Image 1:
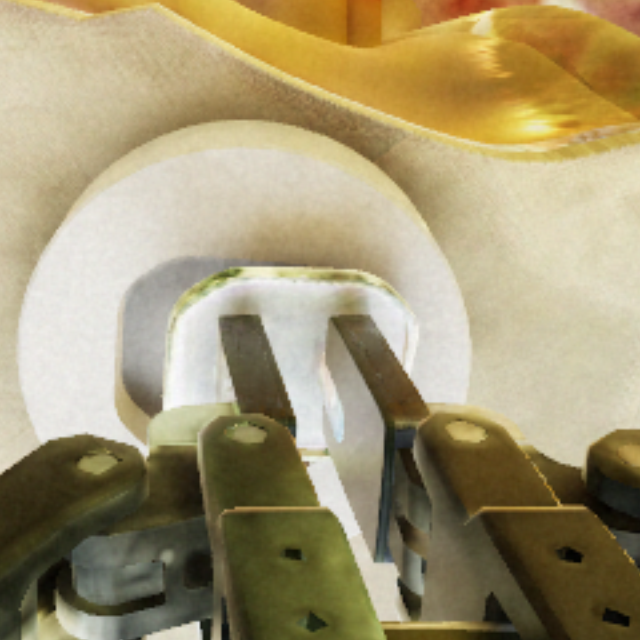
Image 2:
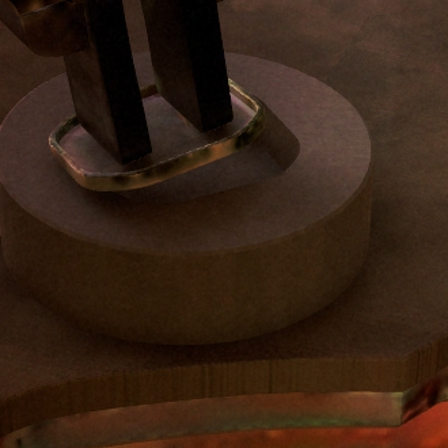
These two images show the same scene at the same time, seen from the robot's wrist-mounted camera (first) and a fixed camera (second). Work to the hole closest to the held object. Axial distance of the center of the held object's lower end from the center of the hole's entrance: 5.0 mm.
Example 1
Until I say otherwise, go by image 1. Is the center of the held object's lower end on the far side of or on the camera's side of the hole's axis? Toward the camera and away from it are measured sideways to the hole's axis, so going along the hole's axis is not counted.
camera's side
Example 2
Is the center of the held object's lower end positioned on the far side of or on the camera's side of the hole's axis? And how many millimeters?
camera's side, 3 mm
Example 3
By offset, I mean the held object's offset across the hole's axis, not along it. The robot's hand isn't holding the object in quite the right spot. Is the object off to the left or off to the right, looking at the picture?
It's off to the right.
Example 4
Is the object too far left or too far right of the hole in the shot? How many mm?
Right, 8 mm
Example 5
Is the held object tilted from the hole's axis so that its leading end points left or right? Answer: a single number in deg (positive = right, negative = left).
-7
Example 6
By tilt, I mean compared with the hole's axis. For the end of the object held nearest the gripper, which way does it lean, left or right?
right
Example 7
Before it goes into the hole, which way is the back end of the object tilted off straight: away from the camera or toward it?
The back end is tilted 11° away from the camera.
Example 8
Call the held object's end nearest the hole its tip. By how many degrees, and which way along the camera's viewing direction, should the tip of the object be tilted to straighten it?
11° away from the camera
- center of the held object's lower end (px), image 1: x=285, y=362
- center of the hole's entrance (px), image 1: x=237, y=366
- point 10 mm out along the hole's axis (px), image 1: x=236, y=389
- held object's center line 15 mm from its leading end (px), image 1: x=300, y=415
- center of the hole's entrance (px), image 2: x=187, y=141
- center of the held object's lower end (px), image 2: x=159, y=137
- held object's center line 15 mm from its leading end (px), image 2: x=142, y=70
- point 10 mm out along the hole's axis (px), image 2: x=186, y=100
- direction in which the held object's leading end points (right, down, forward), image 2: [0.14, 0.84, 0.52]
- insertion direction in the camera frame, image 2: [-0.08, 0.81, 0.59]
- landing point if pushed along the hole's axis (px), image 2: x=159, y=158
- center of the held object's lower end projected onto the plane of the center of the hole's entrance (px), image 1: x=284, y=350
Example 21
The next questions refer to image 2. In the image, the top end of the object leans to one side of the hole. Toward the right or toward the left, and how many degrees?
Toward the left, 11°
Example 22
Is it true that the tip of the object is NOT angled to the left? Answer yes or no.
yes
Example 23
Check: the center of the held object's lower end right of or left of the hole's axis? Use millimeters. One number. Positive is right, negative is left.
-6
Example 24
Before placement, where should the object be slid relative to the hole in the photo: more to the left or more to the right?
It should be slid more to the right.
